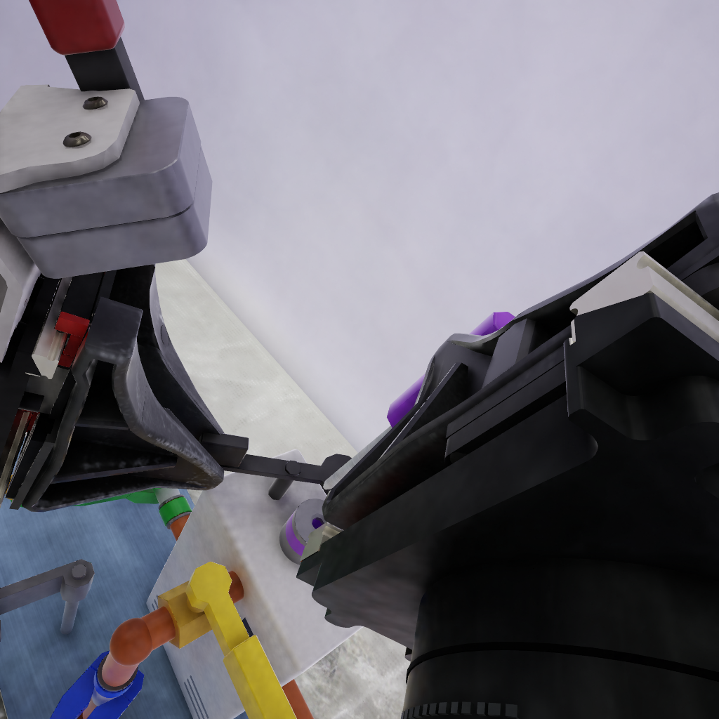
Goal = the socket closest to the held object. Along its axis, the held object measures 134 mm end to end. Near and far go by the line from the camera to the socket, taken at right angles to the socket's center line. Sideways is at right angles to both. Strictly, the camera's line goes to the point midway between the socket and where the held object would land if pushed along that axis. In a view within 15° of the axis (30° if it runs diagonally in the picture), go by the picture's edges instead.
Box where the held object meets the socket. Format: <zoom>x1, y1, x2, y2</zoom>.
<zoom>260, 440, 380, 560</zoom>
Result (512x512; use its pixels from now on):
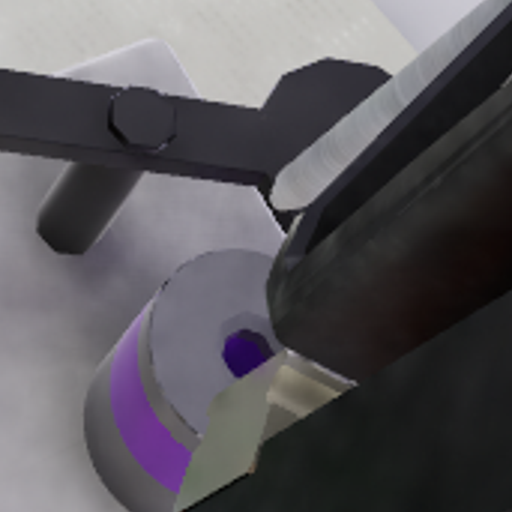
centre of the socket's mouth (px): [253, 350]
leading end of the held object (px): [279, 200]
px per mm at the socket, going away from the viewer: 6.9
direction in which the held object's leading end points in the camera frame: [-0.51, 0.55, 0.66]
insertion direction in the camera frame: [-0.44, 0.64, 0.63]
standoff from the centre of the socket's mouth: 27 mm
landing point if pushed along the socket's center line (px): [194, 303]
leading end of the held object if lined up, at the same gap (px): [342, 250]
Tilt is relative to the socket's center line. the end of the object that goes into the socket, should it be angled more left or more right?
right
